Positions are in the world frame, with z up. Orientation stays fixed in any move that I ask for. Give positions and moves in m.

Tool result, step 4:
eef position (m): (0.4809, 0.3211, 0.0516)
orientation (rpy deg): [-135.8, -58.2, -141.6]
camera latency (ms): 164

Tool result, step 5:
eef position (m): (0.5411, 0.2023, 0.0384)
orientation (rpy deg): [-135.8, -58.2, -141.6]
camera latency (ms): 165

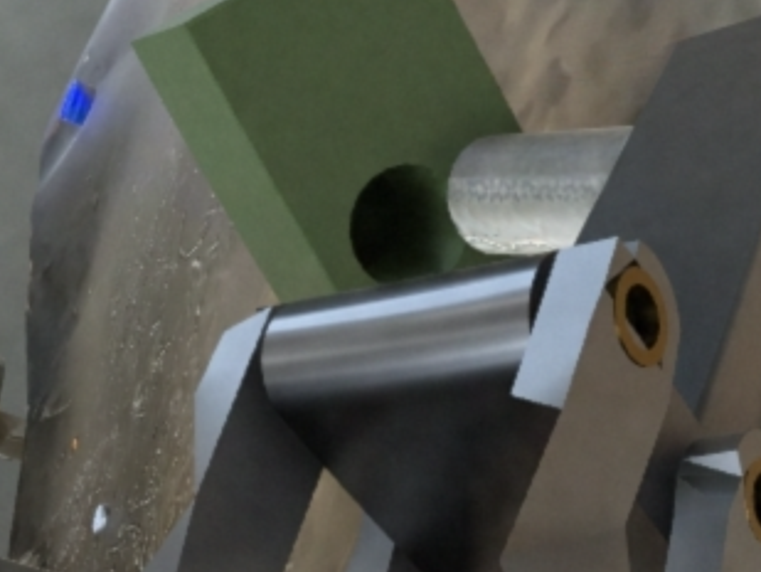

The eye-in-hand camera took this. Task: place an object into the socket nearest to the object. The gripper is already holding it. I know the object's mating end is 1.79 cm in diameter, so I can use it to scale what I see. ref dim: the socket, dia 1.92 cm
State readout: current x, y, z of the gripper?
(0.5411, 0.2023, 0.0384)
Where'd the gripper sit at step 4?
(0.4809, 0.3211, 0.0516)
